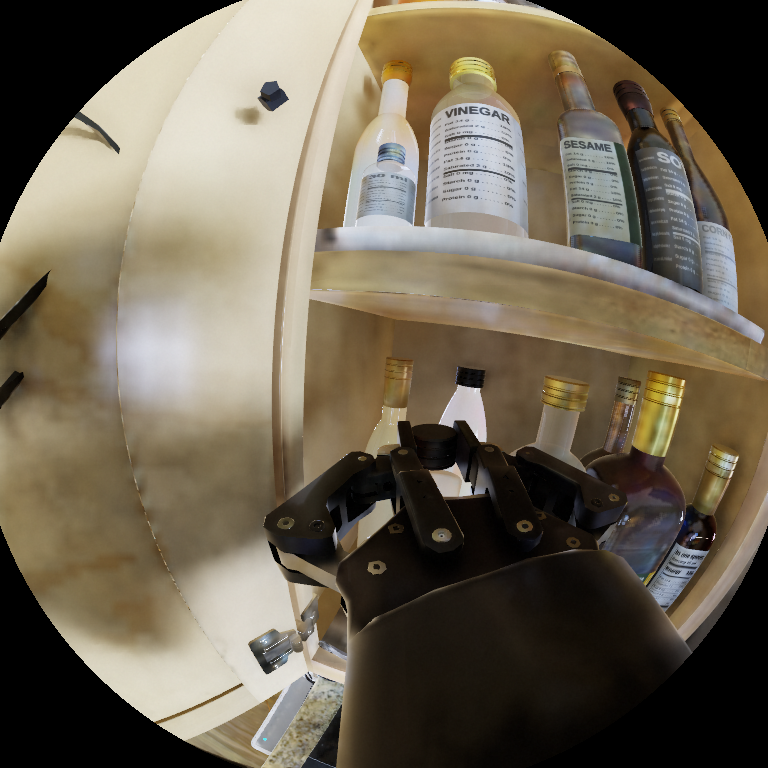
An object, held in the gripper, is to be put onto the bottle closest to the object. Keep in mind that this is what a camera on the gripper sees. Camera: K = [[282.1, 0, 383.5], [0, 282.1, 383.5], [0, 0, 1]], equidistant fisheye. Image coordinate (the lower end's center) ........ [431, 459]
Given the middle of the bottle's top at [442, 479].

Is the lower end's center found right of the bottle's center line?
No

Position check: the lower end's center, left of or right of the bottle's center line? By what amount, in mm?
9.0 mm left

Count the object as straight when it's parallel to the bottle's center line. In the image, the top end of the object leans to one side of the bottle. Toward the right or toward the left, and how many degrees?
Toward the left, 5°
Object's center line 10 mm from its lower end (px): [432, 444]
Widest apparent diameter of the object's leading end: 48 px
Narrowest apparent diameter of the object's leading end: 21 px
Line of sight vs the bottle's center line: 61°
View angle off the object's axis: 65°
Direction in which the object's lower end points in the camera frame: [0.00, 0.98, 0.18]
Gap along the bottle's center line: 12.3 mm
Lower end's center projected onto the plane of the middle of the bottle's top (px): [428, 477]
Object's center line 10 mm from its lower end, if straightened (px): [434, 444]
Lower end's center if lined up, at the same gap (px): [446, 461]
